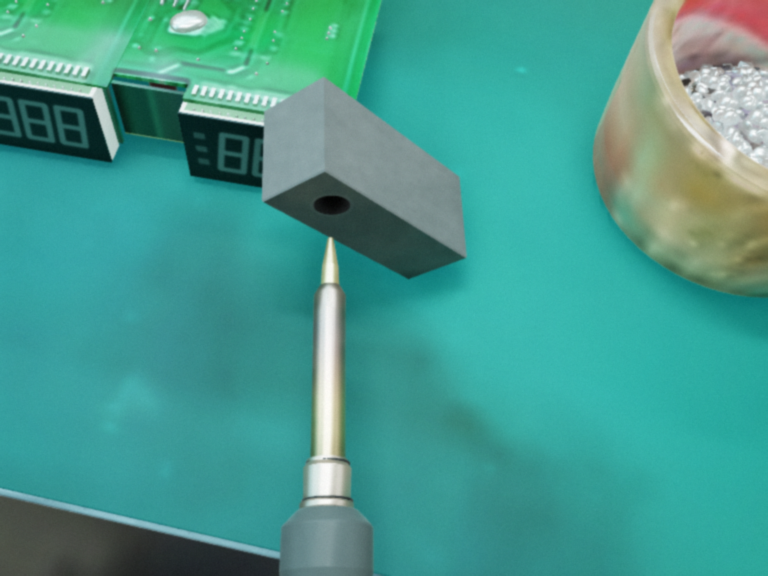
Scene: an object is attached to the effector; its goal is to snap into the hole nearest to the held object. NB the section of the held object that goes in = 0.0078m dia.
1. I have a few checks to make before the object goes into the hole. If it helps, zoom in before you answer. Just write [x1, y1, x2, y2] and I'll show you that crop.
[280, 170, 430, 320]
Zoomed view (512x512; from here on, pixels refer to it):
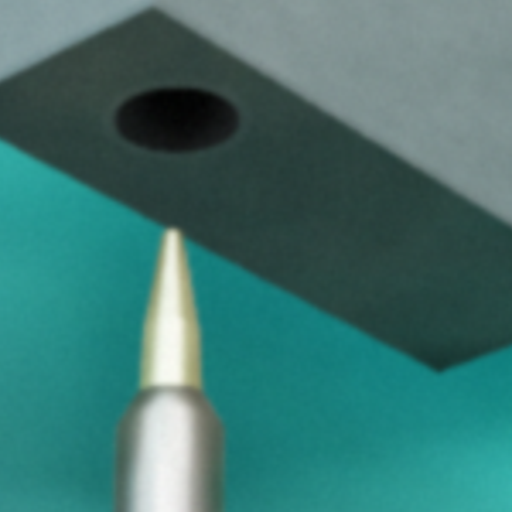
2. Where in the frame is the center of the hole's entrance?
(177, 120)
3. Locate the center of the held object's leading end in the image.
(172, 229)
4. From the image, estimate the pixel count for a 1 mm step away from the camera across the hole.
7.1
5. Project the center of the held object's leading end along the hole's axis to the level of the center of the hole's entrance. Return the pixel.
(171, 154)
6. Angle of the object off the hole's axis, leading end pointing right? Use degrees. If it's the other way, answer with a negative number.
1
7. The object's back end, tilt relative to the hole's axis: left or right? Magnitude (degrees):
left, 1 degree
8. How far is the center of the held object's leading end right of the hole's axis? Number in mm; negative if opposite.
0
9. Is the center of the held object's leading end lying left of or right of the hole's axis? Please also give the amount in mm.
0 mm
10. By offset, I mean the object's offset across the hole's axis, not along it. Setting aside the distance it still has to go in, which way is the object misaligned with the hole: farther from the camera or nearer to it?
Farther
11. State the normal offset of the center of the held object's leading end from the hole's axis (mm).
5 mm
